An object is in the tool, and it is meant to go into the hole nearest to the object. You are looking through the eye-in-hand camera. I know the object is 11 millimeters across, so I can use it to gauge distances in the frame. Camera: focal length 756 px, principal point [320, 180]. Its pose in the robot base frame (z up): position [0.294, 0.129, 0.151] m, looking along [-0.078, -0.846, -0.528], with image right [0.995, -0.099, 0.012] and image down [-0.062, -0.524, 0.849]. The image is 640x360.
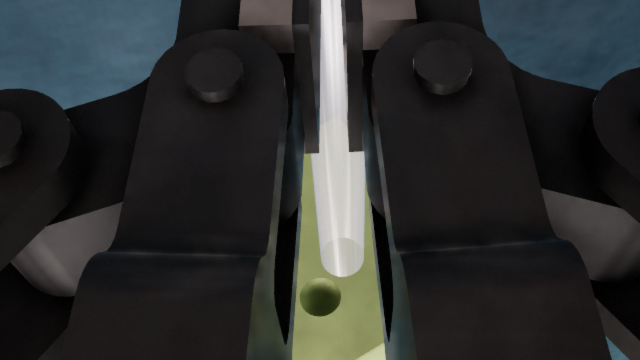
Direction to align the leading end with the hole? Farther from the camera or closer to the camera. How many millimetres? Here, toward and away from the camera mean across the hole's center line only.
farther, 2.1 mm

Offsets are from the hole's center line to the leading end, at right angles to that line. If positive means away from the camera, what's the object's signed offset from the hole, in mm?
-2.1 mm

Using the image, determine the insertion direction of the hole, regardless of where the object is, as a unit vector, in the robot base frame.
[0.00, -1.00, 0.00]

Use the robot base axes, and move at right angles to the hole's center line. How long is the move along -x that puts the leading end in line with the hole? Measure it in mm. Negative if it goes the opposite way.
8.4

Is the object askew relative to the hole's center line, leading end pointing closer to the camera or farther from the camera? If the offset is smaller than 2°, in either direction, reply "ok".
ok

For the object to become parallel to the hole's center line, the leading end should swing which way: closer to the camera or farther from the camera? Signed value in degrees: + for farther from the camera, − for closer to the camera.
-1

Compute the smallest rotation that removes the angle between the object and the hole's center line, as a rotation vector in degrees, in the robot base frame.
[0, 0, 3]

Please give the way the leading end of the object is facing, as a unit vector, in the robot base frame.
[-0.06, -1.00, -0.01]

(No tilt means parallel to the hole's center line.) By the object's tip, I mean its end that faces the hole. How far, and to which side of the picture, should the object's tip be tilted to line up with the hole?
3° to the right

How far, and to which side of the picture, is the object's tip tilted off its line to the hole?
3° to the left
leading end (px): [342, 256]
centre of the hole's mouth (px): [320, 296]
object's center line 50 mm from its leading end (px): [337, 148]
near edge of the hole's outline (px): [324, 316]
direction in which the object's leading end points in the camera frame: [0.04, 0.52, 0.85]
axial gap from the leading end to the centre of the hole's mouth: 26.7 mm
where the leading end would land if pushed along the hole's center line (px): [349, 297]
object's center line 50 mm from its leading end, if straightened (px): [323, 147]
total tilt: 3°
